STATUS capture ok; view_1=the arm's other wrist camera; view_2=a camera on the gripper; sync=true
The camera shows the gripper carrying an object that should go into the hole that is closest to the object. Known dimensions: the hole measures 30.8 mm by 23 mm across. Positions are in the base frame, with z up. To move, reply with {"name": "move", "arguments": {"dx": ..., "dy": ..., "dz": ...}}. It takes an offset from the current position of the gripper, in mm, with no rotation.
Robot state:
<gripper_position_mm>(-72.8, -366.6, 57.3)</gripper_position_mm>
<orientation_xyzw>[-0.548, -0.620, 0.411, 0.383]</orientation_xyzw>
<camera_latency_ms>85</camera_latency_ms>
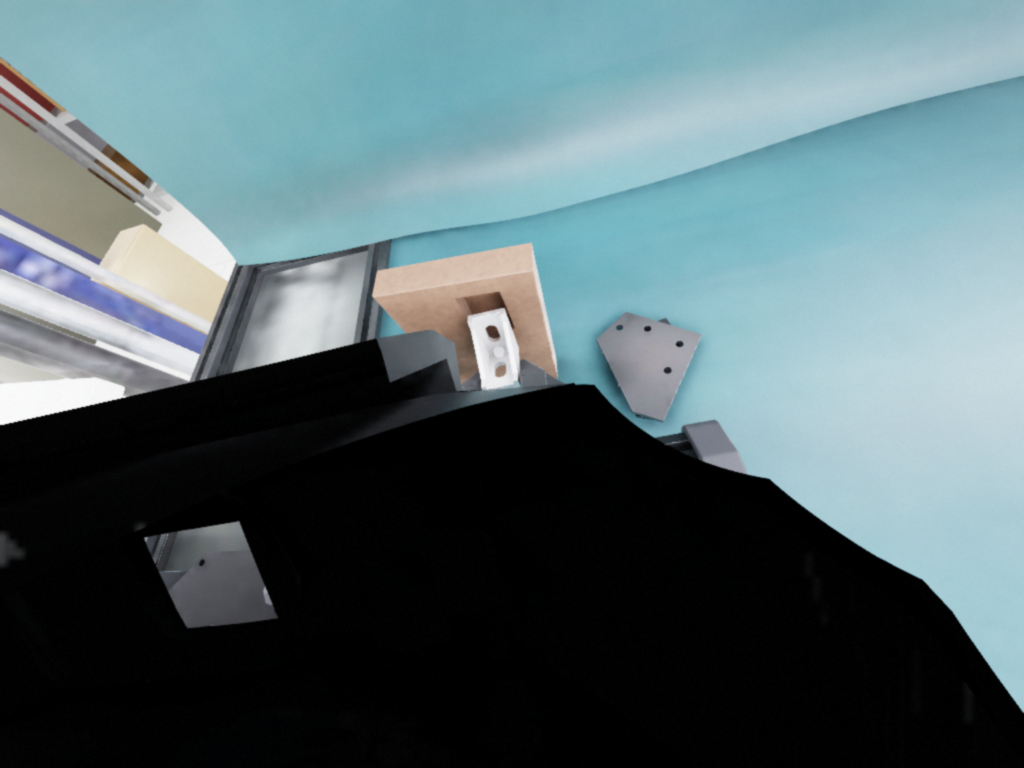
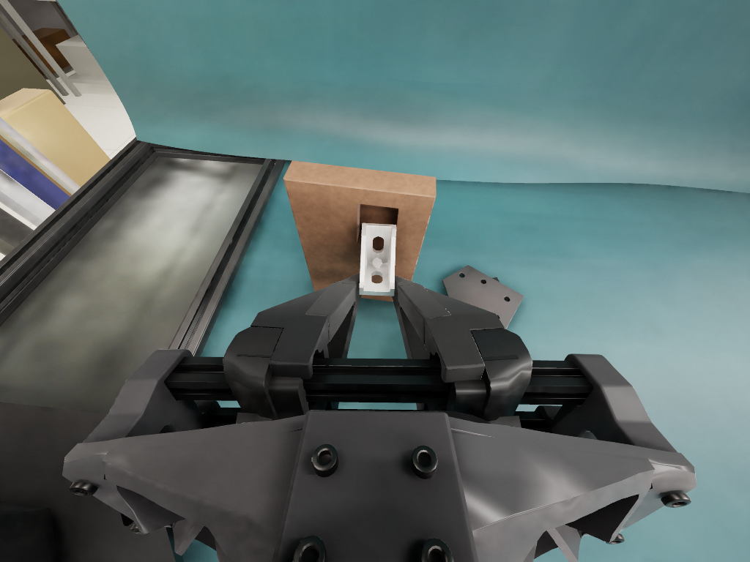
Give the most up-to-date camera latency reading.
85 ms
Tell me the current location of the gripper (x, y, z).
(-72.8, -366.6, 57.3)
